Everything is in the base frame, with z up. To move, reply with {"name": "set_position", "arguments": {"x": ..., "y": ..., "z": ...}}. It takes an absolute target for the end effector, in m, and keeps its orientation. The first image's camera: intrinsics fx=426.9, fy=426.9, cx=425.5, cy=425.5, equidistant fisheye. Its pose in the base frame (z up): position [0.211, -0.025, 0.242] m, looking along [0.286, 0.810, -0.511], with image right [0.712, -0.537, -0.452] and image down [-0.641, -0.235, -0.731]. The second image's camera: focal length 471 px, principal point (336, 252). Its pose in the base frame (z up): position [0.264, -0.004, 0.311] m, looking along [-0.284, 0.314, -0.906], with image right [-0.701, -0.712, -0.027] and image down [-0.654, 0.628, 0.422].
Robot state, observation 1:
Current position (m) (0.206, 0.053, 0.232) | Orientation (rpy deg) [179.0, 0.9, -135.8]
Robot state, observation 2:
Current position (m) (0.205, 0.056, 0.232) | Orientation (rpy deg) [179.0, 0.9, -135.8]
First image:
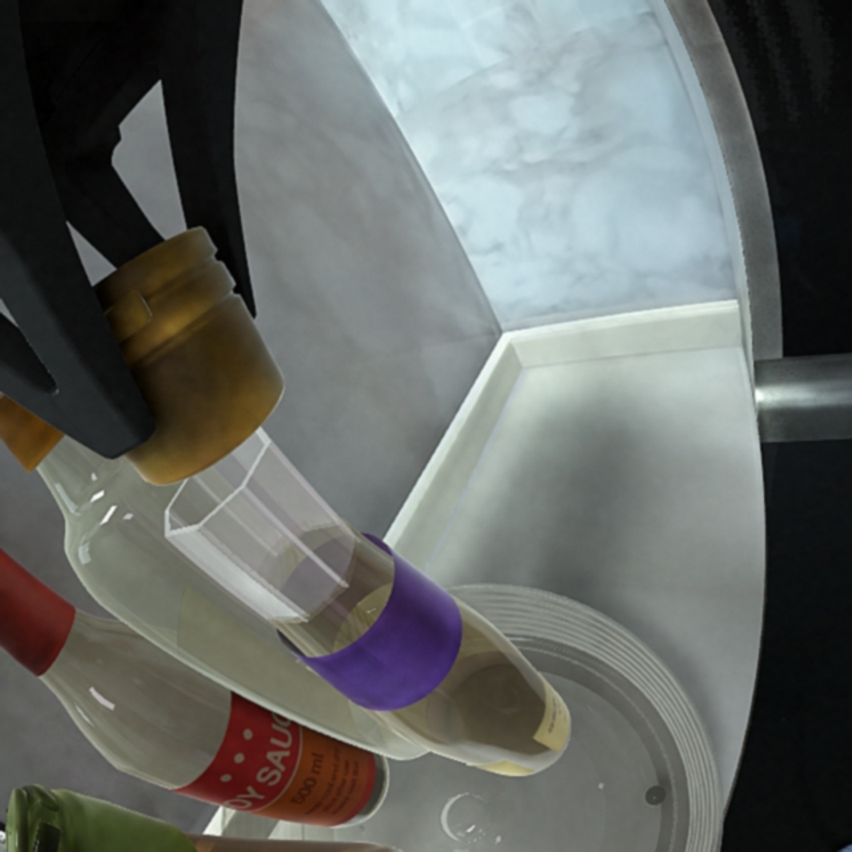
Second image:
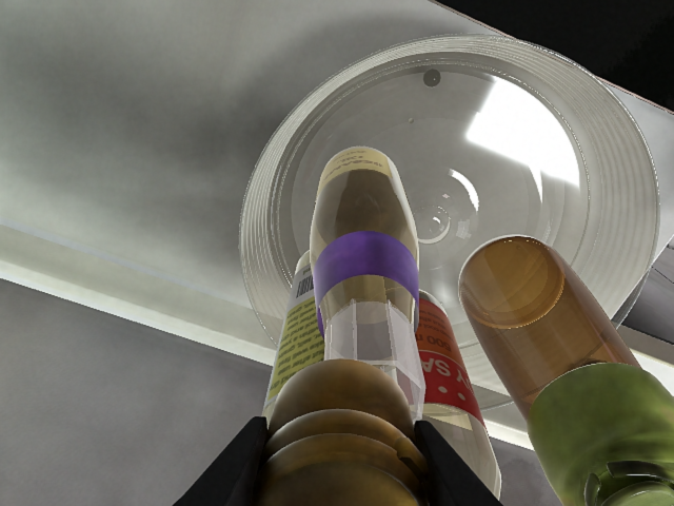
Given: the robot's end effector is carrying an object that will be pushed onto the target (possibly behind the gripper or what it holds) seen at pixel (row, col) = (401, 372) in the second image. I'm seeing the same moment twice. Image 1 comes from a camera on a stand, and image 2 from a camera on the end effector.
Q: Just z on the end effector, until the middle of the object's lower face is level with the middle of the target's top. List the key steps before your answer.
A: Now at (0.205, 0.056, 0.232)
Move by (0.000, 0.000, -0.007)
x: 0.205 + 0.000 = 0.205
y: 0.056 + 0.000 = 0.056
z: 0.232 - 0.007 = 0.225
=> {"name": "set_position", "arguments": {"x": 0.205, "y": 0.056, "z": 0.225}}

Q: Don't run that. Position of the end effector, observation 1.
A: (0.206, 0.053, 0.232)

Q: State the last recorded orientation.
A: [179.0, 0.9, -135.8]

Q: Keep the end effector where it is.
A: {"name": "set_position", "arguments": {"x": 0.205, "y": 0.056, "z": 0.232}}
